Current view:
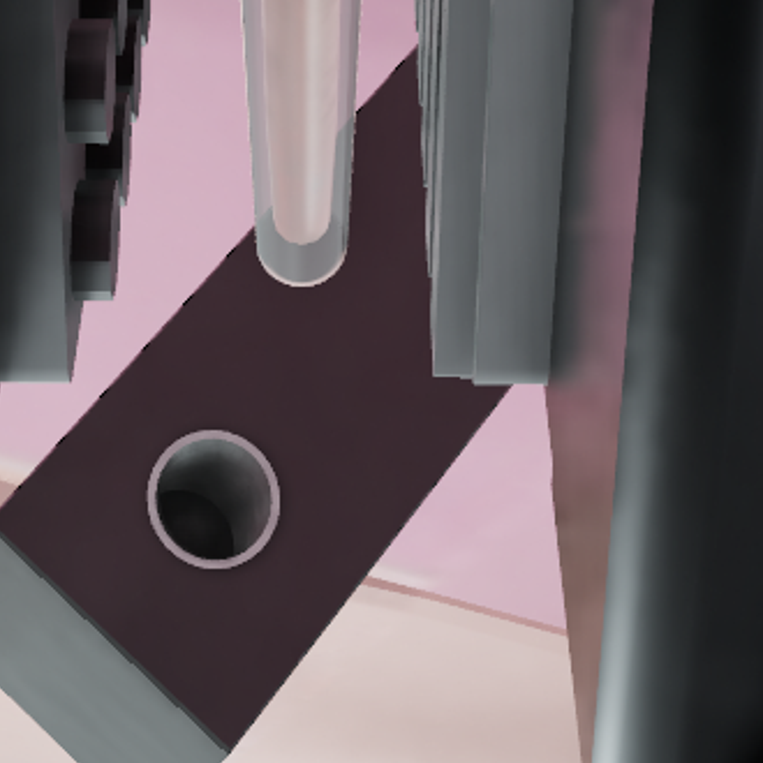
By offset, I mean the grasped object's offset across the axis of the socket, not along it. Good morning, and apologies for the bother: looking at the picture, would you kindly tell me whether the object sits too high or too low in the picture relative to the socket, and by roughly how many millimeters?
Too high, by 9.7 mm

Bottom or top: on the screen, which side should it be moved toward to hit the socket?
bottom

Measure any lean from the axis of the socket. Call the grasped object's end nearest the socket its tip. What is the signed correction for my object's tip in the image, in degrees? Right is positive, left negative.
-13.1°
